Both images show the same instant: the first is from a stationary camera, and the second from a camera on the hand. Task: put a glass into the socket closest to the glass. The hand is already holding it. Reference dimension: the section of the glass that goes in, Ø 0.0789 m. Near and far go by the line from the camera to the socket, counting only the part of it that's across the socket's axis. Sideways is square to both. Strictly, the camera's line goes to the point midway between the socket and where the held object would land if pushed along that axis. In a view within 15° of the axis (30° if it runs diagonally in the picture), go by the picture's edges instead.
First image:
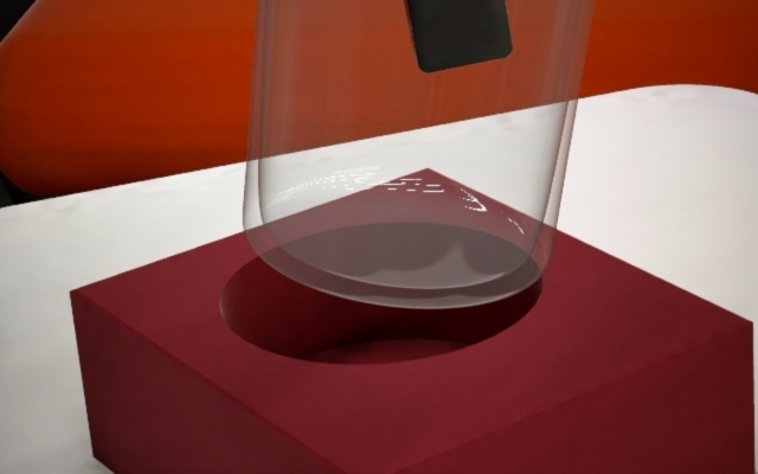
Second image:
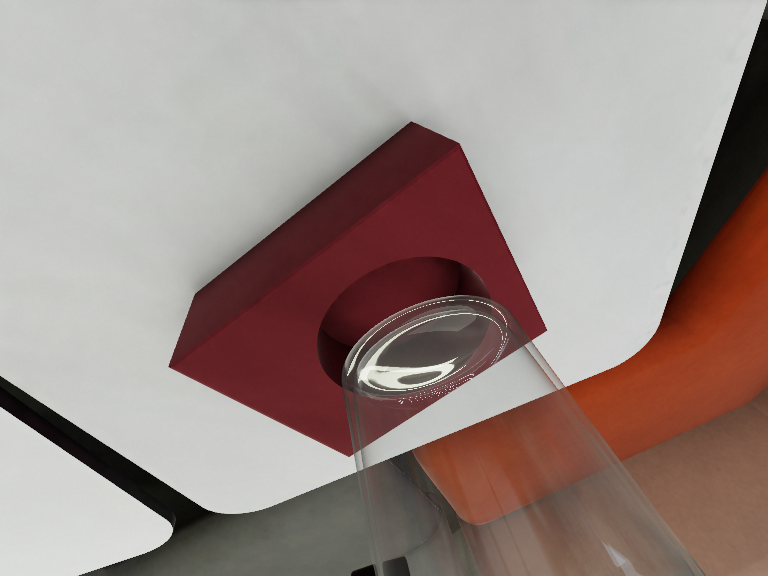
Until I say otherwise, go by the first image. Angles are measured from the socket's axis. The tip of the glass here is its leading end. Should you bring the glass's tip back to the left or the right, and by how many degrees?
The right, 10.4°

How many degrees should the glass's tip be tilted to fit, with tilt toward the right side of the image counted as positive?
10.4°

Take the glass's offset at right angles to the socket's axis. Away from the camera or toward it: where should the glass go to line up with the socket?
Toward it

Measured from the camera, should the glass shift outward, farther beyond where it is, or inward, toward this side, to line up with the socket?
Inward

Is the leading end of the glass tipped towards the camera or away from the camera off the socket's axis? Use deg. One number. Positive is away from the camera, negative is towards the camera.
-0.4

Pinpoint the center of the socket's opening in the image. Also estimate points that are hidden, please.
(380, 288)

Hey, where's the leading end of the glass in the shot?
(395, 248)

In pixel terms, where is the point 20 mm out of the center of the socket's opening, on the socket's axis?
(374, 215)

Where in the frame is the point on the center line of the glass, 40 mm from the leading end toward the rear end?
(413, 99)

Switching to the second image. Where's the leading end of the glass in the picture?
(427, 353)

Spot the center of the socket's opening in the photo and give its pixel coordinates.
(408, 336)

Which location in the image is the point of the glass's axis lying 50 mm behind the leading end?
(479, 475)

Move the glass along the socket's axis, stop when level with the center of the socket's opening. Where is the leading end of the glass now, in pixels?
(421, 341)

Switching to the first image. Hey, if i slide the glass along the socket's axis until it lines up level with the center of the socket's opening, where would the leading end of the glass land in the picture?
(397, 276)
